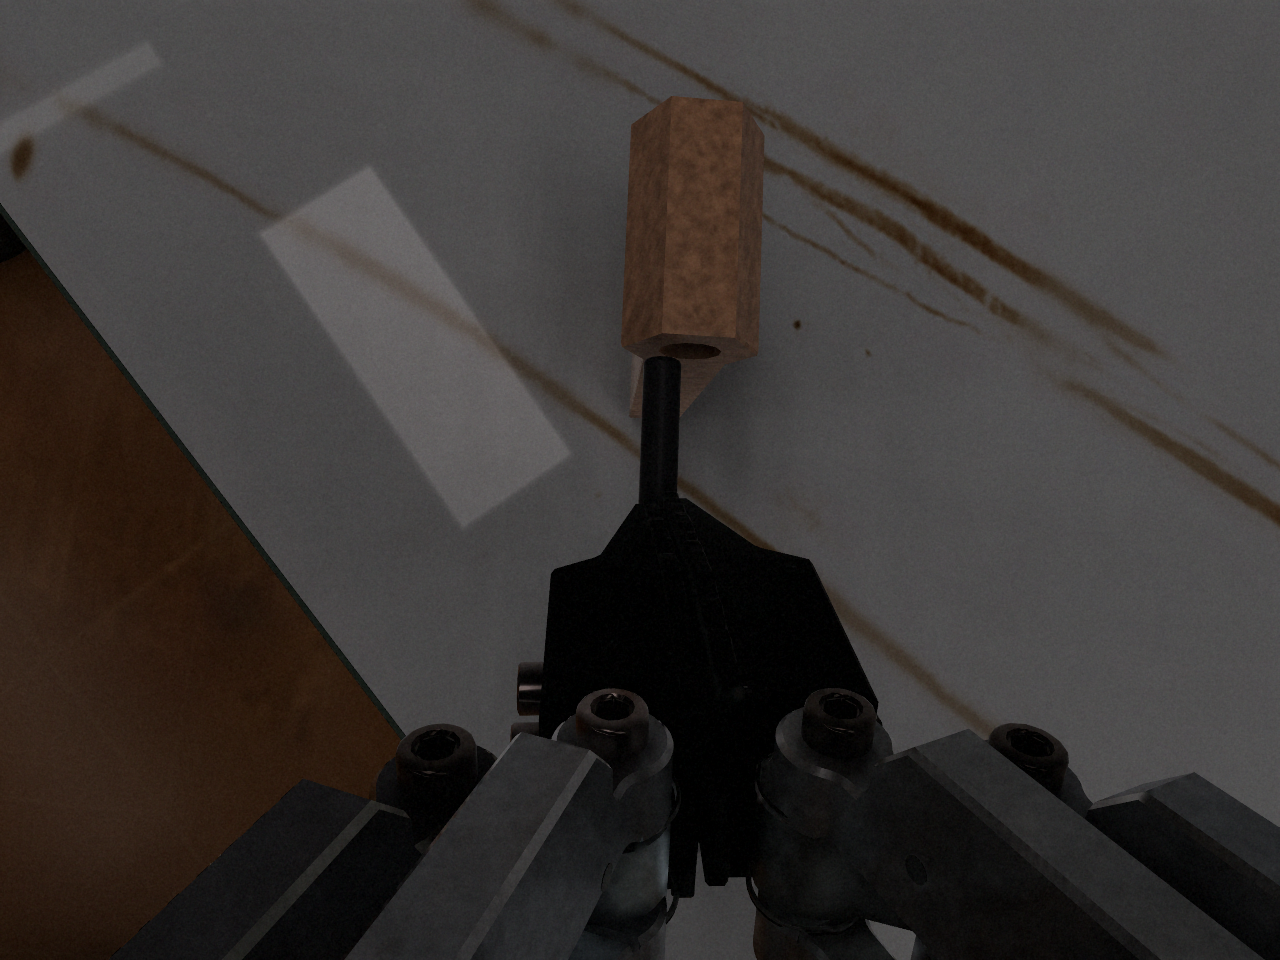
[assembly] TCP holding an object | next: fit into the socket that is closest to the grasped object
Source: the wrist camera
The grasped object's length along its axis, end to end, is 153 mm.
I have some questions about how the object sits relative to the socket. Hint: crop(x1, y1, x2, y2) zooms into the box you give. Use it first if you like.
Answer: crop(520, 280, 780, 540)
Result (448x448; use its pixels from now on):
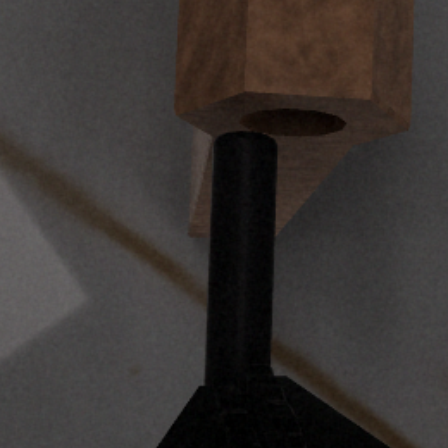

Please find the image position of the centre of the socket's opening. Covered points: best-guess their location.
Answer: (292, 123)

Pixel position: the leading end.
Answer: (245, 136)

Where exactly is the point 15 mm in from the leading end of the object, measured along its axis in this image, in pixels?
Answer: (239, 305)

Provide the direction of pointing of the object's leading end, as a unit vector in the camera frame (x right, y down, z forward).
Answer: [0.04, -0.99, 0.10]

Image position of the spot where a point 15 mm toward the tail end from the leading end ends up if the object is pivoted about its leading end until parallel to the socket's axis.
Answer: (238, 305)

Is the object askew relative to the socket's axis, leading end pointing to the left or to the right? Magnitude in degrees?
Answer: 0 degrees

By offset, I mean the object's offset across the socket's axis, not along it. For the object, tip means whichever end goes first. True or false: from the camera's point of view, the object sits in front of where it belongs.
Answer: True

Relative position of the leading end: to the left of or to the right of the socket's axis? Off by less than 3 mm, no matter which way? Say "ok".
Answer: Left

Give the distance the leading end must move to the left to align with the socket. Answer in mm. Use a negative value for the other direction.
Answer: -4.2
